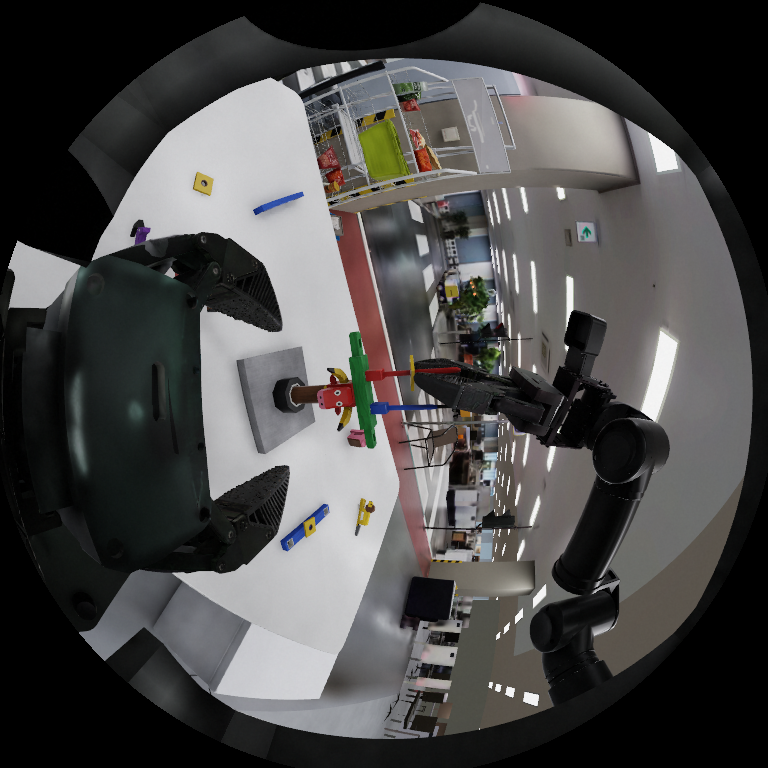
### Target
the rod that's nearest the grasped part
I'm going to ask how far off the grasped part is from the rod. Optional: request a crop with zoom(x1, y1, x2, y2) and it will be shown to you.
zoom(340, 320, 440, 420)
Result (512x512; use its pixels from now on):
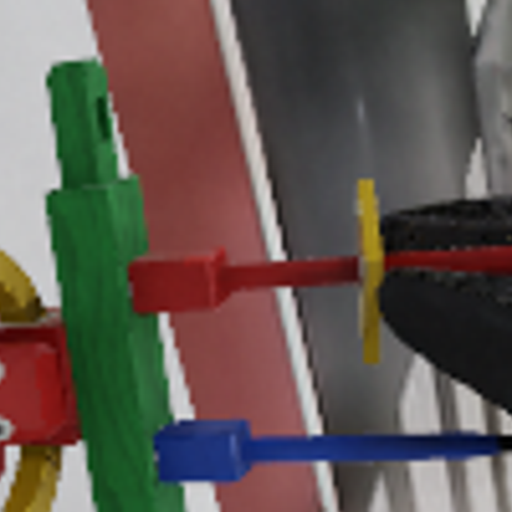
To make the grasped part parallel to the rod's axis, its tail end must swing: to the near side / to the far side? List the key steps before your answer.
If it were straight, the grasped part would be seen about 76° from end-on
It's seen about 93° from end-on
Its tail end leans 93 - 76 = 17° to the far side, so its leading end points to the near side
Final answer: near side
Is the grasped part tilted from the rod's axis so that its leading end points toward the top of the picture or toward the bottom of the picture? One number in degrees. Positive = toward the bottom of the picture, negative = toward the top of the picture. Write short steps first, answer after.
Leading end at x=360, y=272
10 mm back along its center line: x=407, y=270
If it were straight, that would be at x=406, y=269
The difference has a component of 1.6 px toward the bottom of the picture
At about 4.73 px/mm, that's 1.6 / 4.73 = 0.3 mm
Its tail end leans asin(0.3 / 10) = 2° that way, so its leading end points toward the top of the picture
Final answer: -2
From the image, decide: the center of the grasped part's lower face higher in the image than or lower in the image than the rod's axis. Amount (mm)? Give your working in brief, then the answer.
Leading end at x=360, y=272, rod at x=221, y=278
Gap along the axis ≈ 32.0 mm
Pushed straight on, it lands at x=219, y=280
Its miss has a component of 1.7 px toward the bottom of the picture
Scale that way ≈ 4.55 px/mm
Offset = 1.7 / 4.55 = 0.4 mm
Final answer: 0.4 mm lower
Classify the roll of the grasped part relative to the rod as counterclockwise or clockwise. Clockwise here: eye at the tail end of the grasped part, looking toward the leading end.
counterclockwise
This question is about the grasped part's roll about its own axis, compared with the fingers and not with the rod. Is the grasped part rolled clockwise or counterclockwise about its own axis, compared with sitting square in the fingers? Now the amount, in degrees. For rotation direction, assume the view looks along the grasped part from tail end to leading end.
19 degrees counterclockwise
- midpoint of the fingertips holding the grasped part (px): x=364, y=268
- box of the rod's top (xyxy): [208, 246, 234, 312]
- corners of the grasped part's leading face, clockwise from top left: x=357, y=180, x=365, y=261, x=363, y=365, x=356, y=281
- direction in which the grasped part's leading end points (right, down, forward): [-1.00, 0.03, 0.04]
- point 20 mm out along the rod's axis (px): x=308, y=273
